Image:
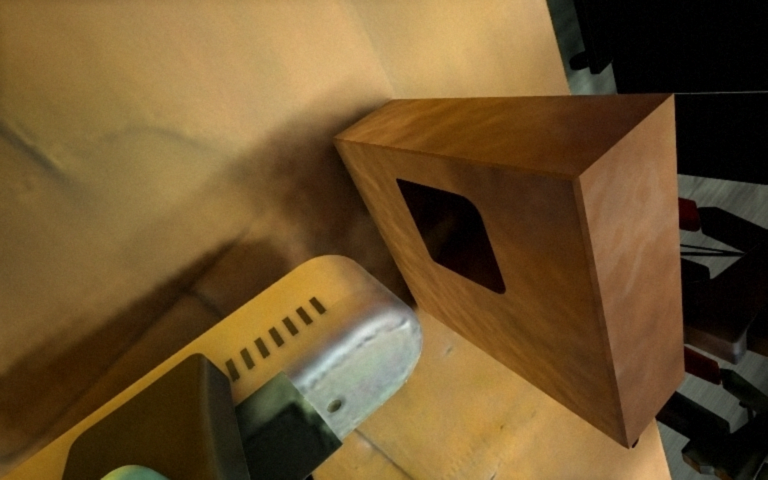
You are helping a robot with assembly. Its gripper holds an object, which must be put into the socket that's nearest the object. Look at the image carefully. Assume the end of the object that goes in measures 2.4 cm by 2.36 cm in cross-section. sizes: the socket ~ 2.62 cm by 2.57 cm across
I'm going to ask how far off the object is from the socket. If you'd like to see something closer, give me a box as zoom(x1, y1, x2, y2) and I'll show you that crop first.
zoom(130, 40, 570, 480)
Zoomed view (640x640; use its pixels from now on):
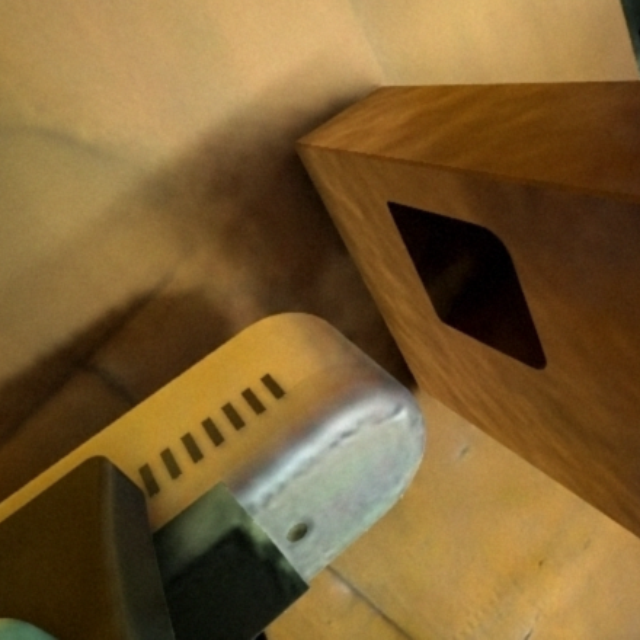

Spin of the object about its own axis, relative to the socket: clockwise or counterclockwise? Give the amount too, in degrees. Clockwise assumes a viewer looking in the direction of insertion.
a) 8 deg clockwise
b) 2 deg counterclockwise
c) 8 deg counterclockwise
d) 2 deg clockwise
a

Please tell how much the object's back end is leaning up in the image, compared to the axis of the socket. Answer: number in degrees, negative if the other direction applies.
1

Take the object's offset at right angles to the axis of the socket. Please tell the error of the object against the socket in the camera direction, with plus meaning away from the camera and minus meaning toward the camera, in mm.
+1.8 mm

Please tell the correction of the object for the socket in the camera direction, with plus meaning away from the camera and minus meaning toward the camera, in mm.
-1.8 mm
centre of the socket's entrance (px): (464, 284)
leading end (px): (379, 369)
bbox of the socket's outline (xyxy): [384, 199, 553, 378]
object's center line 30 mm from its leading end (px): (200, 512)
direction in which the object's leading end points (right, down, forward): [0.77, -0.57, 0.28]
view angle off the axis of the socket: 66 deg
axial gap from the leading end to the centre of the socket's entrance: 17.9 mm
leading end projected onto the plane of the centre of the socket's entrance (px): (467, 296)
